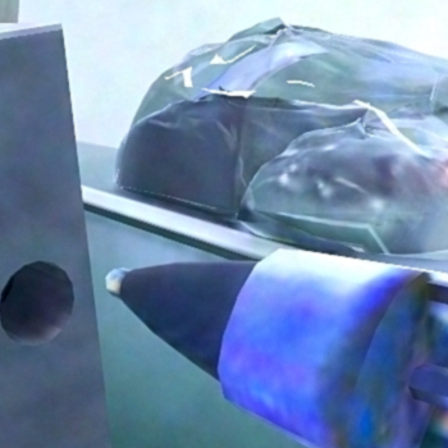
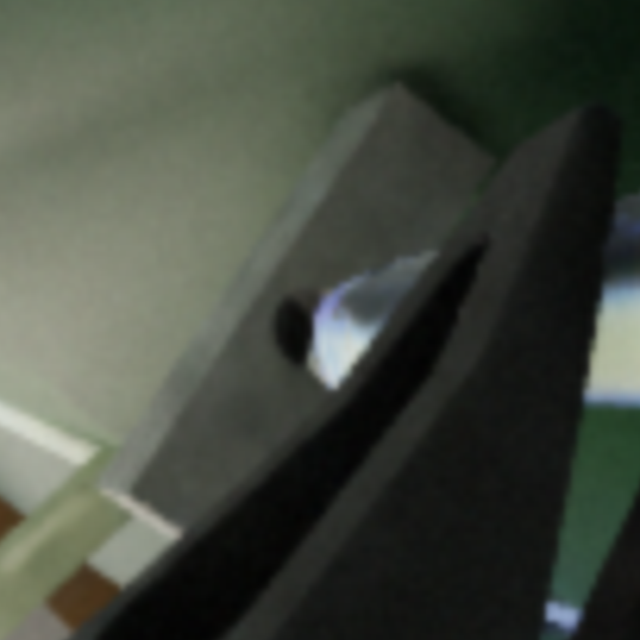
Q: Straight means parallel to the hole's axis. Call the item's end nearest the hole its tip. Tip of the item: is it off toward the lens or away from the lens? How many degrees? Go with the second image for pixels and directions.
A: Away from the lens, 2°
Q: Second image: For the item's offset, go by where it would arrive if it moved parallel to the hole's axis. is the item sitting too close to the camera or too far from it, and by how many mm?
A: too close to the camera, 6.9 mm
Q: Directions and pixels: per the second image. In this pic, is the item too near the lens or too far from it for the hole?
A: Too near
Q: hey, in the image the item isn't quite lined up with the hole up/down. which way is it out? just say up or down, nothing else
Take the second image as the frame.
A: down
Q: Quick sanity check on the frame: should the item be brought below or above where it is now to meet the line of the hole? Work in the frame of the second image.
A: Above
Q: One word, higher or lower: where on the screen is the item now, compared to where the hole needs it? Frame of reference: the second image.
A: lower
